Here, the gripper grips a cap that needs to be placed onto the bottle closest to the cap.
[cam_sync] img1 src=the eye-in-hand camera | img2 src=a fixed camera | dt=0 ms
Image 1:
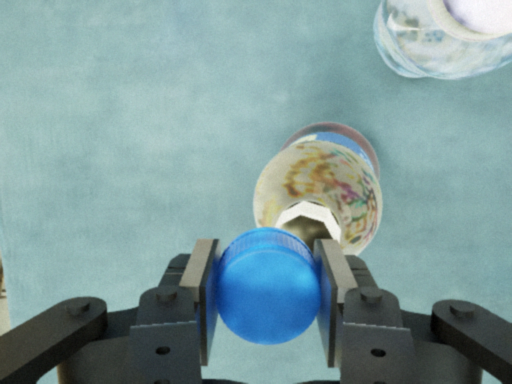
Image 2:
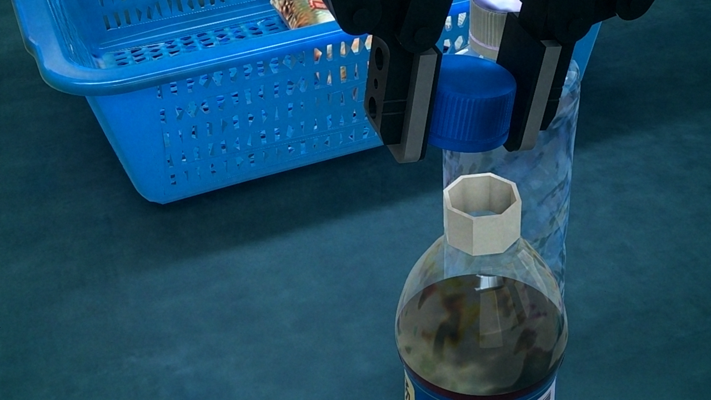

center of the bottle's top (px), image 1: (303, 244)
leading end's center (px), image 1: (267, 274)
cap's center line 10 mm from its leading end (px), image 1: (267, 286)
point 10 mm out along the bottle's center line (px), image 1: (300, 254)
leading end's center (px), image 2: (457, 127)
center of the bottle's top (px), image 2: (481, 195)
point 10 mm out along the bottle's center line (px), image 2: (481, 170)
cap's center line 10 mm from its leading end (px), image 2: (462, 98)
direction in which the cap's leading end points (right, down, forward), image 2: [-0.11, 0.84, 0.53]
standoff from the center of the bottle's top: 28.8 mm
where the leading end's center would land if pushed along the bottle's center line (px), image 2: (457, 203)
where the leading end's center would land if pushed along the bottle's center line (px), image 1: (280, 244)
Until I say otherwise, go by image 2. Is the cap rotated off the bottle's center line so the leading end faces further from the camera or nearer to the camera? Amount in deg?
6° nearer
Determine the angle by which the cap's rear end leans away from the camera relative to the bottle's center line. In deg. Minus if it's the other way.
6
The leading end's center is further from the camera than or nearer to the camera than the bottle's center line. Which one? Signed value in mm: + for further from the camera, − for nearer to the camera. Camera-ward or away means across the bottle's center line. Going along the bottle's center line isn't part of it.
-3.9
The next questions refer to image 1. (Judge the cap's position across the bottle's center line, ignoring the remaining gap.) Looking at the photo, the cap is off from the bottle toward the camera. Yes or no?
No
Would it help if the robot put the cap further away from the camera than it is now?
No
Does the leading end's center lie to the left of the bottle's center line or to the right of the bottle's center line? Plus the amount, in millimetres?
7.9 mm left
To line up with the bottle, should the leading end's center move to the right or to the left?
right
